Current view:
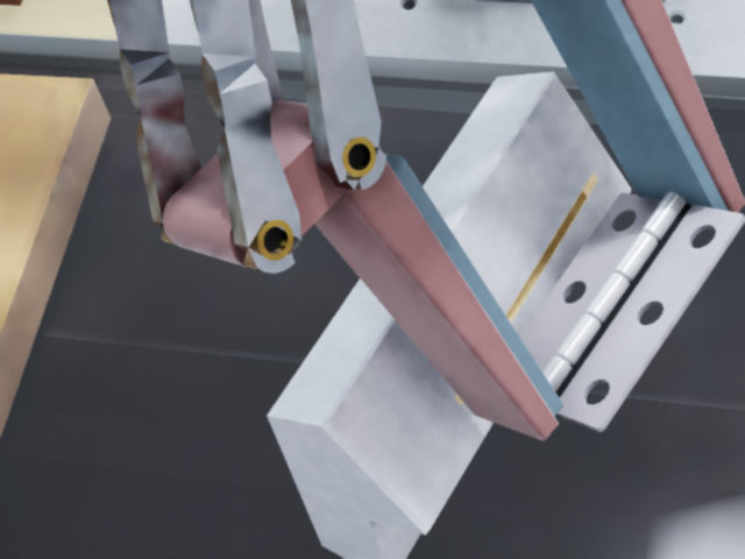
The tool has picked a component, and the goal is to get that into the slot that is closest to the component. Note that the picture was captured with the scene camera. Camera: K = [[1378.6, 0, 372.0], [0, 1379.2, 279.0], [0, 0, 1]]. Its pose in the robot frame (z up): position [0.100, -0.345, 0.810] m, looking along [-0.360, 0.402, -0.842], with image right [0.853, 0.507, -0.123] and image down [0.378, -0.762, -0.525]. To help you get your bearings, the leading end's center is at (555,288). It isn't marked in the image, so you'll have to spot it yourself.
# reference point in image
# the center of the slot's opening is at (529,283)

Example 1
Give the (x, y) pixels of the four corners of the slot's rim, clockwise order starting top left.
(582,190), (587,197), (473,383), (467,377)
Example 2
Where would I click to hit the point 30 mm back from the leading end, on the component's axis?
(663,318)
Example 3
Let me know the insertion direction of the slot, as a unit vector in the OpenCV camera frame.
[-0.66, -0.04, 0.75]
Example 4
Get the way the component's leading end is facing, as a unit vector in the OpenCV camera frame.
[-0.54, -0.17, 0.82]
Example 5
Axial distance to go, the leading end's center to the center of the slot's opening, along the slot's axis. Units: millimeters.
6.5 mm
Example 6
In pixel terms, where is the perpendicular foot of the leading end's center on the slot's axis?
(554,285)
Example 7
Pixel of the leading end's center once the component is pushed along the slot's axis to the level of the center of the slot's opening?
(531,286)
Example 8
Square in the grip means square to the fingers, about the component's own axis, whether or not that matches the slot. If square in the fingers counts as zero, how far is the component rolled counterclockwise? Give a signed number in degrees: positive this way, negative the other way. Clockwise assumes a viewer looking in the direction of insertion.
9
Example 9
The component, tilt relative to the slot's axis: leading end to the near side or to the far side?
far side
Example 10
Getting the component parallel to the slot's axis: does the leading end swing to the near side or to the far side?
near side
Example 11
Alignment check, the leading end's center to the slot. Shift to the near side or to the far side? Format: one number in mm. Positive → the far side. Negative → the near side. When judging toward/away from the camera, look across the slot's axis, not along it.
-0.5
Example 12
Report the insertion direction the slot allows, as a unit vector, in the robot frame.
[-0.85, 0.00, -0.53]
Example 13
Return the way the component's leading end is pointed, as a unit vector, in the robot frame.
[-0.82, 0.19, -0.53]
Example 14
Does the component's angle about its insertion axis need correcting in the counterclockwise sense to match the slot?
No.
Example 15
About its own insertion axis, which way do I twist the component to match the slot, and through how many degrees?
Clockwise, through 4 degrees.
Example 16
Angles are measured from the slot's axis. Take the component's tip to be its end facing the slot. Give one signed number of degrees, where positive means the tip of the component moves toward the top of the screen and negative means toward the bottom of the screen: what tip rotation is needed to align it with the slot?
-8
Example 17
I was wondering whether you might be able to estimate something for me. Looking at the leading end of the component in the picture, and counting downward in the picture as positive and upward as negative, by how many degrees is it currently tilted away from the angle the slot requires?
-8°
